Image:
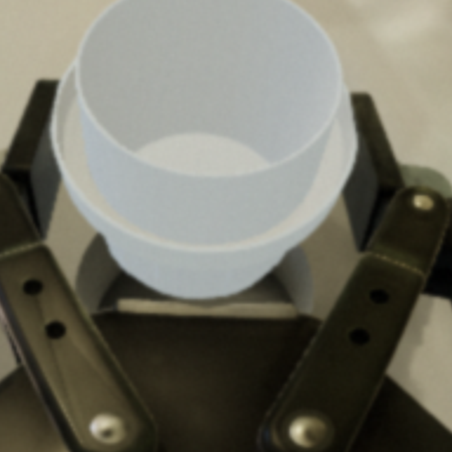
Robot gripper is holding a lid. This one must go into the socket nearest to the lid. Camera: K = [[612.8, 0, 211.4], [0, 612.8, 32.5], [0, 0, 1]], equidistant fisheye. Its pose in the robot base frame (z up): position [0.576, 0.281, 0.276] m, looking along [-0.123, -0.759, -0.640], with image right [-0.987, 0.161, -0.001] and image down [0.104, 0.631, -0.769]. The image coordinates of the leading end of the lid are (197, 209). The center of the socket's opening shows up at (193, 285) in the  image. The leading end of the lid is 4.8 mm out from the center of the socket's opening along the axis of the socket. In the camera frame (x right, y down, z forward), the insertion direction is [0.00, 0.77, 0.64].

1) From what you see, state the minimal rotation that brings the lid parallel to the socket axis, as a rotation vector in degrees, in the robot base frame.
[5, 3, 0]
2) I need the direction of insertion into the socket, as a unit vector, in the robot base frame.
[0.00, 0.00, -1.00]
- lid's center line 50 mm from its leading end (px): (206, 105)
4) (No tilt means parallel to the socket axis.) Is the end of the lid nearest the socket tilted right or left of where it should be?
left
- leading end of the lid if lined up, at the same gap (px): (193, 277)
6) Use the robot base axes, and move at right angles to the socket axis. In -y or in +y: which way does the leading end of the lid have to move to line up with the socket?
+y
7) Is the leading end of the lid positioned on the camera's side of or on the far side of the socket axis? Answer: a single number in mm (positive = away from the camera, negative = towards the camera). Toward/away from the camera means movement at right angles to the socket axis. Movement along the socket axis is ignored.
22.9
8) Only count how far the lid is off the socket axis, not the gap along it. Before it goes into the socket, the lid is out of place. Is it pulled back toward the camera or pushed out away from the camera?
Pushed out
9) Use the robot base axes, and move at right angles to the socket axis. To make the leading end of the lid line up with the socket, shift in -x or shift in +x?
+x
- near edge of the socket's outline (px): (198, 398)
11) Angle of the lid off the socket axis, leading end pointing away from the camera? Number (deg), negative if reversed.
5
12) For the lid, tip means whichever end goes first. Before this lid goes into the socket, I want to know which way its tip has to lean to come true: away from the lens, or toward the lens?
Toward the lens
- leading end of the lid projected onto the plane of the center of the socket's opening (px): (197, 218)
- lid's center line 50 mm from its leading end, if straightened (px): (193, 91)
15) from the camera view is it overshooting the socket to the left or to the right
to the right
